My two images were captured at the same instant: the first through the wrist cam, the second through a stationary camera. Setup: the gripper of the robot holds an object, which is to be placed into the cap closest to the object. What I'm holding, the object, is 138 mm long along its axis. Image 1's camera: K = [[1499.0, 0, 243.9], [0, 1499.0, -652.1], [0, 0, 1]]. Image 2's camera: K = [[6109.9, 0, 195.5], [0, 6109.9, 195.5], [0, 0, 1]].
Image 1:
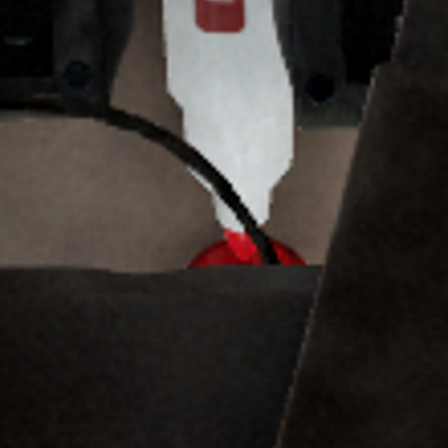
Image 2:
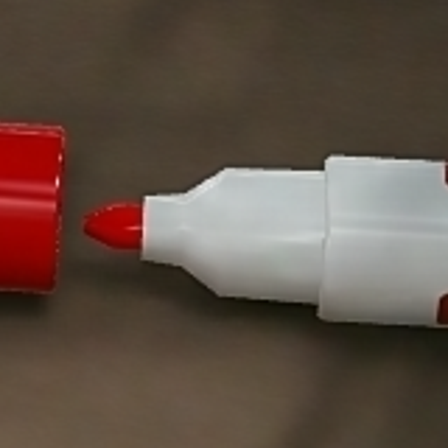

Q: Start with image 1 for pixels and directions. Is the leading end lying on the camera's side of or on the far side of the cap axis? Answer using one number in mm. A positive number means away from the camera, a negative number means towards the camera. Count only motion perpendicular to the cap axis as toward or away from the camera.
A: +2
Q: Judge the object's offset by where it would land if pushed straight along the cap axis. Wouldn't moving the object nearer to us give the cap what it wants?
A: Yes
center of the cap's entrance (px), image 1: (246, 283)
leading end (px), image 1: (244, 255)
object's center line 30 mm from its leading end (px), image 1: (234, 35)
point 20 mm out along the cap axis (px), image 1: (238, 135)
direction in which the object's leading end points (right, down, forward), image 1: [0.04, 0.98, 0.17]
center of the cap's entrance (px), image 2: (60, 210)
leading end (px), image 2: (83, 224)
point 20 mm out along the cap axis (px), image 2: (258, 223)
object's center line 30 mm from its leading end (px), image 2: (381, 240)
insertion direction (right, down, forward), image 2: [-1.00, -0.07, -0.02]
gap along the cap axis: 2 mm
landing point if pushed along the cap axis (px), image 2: (59, 222)
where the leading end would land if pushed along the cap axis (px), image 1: (245, 273)
